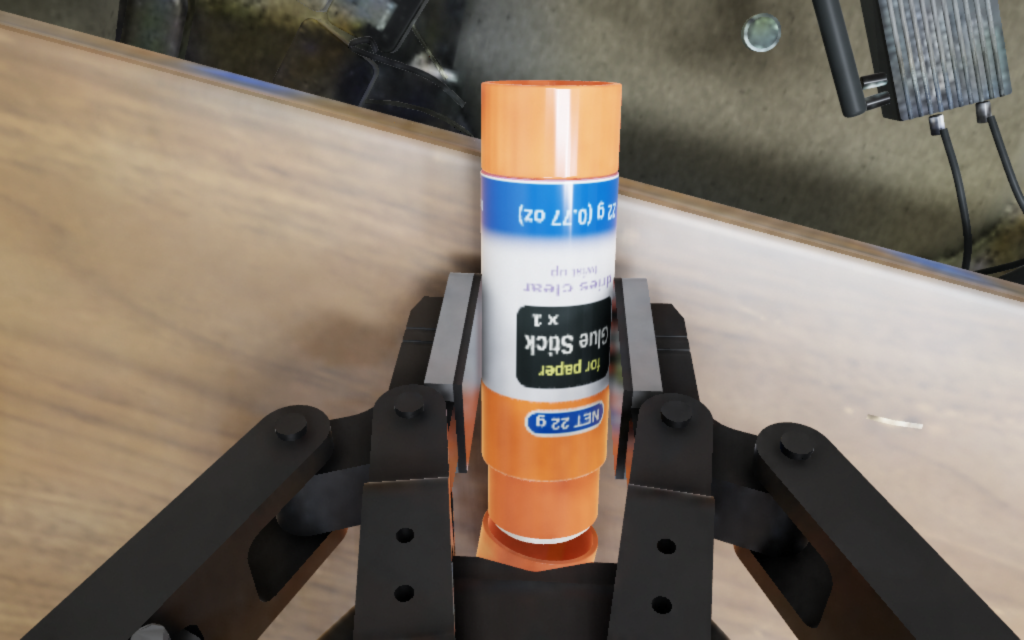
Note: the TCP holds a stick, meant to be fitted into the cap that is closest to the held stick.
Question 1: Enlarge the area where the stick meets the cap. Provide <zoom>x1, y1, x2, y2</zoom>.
<zoom>340, 130, 850, 640</zoom>
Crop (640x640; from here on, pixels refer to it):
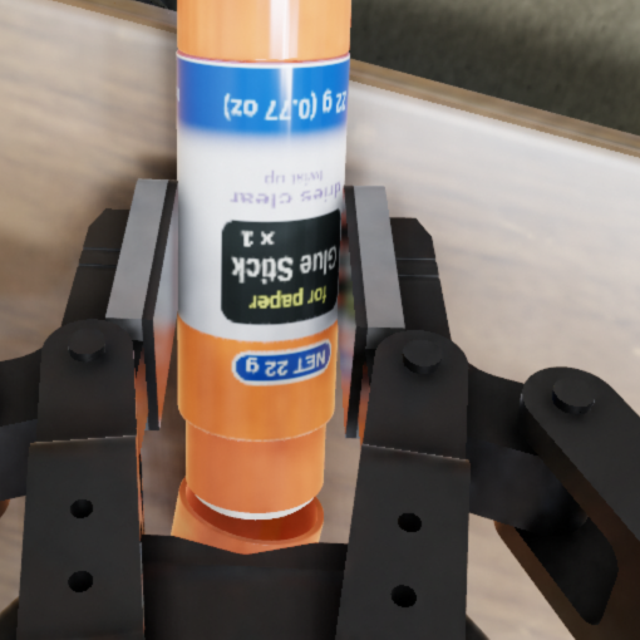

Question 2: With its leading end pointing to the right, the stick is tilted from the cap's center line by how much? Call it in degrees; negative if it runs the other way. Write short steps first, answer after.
Leading end at [254, 487]
50 mm back along its center line: [259, 223]
If it were straight, that would be at [309, 228]
The difference has a component of 49.5 px to the left
At about 6.0 px/mm, that's 49.5 / 6.0 = 8.2 mm
Its back end leans asin(8.2 / 50) = 9° that way, so its leading end points to the right
Answer: +9

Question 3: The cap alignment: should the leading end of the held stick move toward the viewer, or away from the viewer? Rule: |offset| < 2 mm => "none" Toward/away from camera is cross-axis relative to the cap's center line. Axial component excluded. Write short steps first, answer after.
Leading end at [254, 487], cap at [251, 500]
Gap along the axis ≈ 4.9 mm
Pushed straight in, it lands at [249, 511]
Its miss has a component of 11.1 px toward the viewer
Scale that way ≈ 2.89 px/mm
Offset = 11.1 / 2.89 = 3.8 mm
Answer: away
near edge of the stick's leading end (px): [247, 522]
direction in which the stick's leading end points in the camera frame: [-0.01, 0.95, 0.30]
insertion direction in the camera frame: [-0.17, 0.94, 0.31]
